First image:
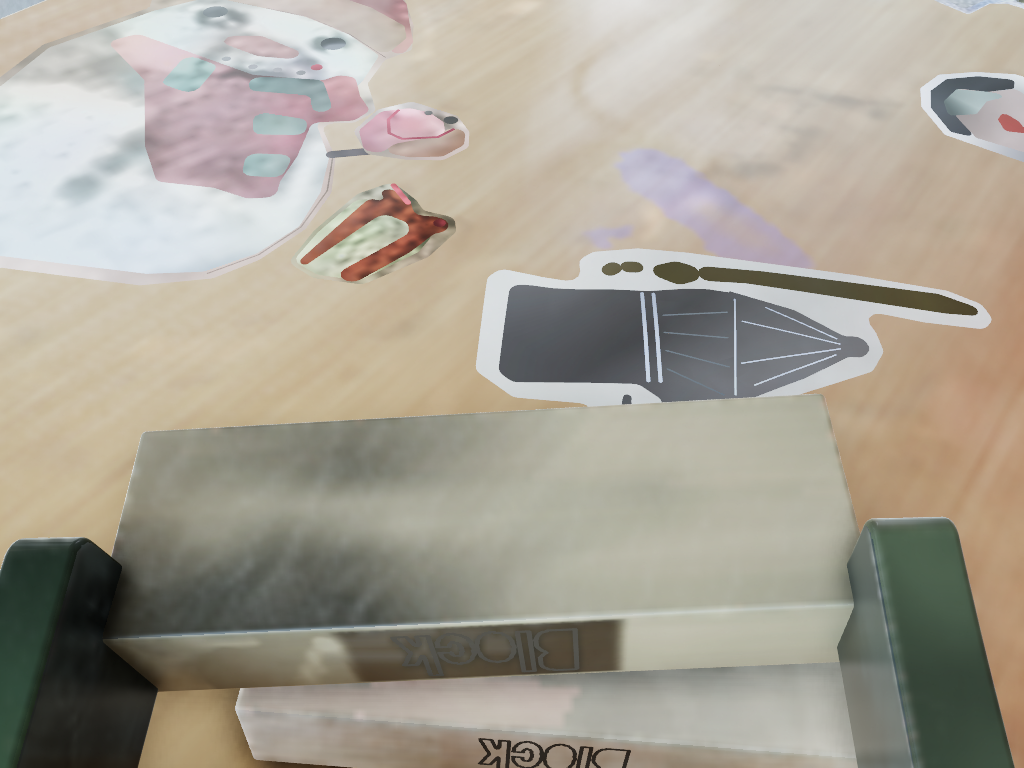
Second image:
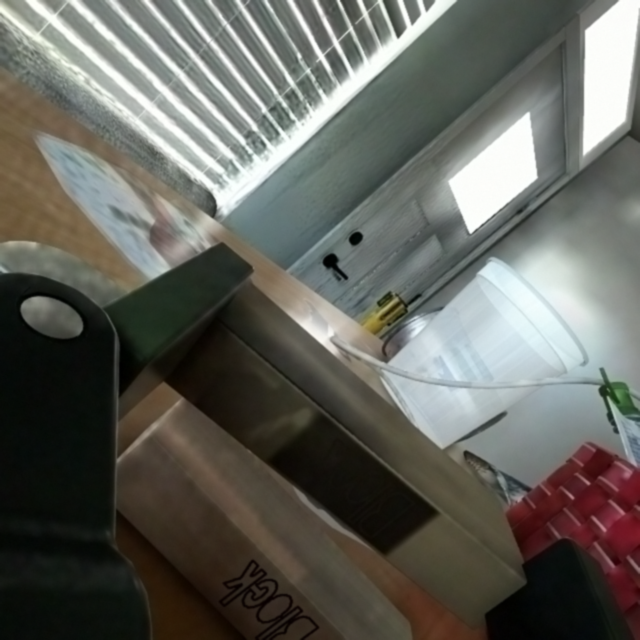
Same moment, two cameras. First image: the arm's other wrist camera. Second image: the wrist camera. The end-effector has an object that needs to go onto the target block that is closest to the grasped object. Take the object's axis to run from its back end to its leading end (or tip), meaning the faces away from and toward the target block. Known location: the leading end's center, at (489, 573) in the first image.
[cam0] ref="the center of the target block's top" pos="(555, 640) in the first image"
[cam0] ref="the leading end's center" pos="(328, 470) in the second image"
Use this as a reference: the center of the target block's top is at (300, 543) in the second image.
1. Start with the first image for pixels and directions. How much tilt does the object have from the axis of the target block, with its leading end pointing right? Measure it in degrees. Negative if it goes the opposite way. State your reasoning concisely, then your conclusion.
Leading end at (489, 573)
10 mm back along its center line: (481, 531)
If it were straight, that would be at (491, 521)
The difference has a component of 9.1 px left
At about 9.47 px/mm, that's 9.1 / 9.47 = 1.0 mm
Its back end leans asin(1.0 / 10) = 6° that way, so its leading end points right
So: 6
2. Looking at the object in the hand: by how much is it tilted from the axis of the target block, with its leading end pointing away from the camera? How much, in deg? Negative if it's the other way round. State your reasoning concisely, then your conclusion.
Leading end at (489, 573)
10 mm back along its center line: (481, 531)
If it were straight, that would be at (491, 521)
The difference has a component of 9.3 px toward the camera
At about 7.86 px/mm, that's 9.3 / 7.86 = 1.2 mm
Its back end leans asin(1.2 / 10) = 7° that way, so its leading end points away from the camera
So: 7
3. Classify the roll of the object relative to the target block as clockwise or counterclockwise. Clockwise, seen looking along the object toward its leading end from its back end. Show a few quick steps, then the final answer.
Across its leading end, its midline runs from (165, 589) to (824, 557)
Matched to the target block, that would run from (172, 564) to (828, 583)
So it's rolled about 5° counterclockwise
So: Counterclockwise
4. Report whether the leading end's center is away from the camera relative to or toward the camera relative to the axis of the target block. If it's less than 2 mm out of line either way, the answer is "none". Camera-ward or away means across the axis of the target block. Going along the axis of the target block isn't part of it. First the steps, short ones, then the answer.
The first image: leading end at (489, 573), target block at (555, 640)
The second image: leading end at (328, 470), target block at (300, 543)
Let g be the gap along the axis, d the offset away from the first image's camera, and s the offset to the right in the first image
s ≈ -8.5 mm
In the first image it looks 6.2 mm out along the axis: 0.48 g + 0.87 d + 0.06 s = 6.2
In the second image it looks 11.9 mm out along the axis: 0.9 g + 0.39 d + 0.17 s = 11.9
Solving: g = 15.1 mm, d = -0.6 mm
So: none
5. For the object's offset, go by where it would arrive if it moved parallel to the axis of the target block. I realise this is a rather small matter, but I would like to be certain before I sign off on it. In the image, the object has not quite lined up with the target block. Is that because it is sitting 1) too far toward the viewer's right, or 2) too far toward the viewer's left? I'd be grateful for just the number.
2
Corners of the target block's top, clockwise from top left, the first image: (279, 533), (843, 577), (878, 764), (229, 712)
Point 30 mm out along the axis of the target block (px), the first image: (575, 495)
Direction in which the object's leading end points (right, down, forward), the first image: [0.07, 0.60, 0.80]
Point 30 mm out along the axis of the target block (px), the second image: (415, 454)
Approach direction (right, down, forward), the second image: [-0.75, 0.64, 0.16]
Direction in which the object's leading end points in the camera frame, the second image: [-0.67, 0.69, 0.28]
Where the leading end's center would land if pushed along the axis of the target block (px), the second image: (271, 515)
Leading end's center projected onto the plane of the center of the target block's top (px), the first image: (487, 639)
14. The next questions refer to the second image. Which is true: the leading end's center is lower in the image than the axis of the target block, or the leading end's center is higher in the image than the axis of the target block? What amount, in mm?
Higher, 7.6 mm
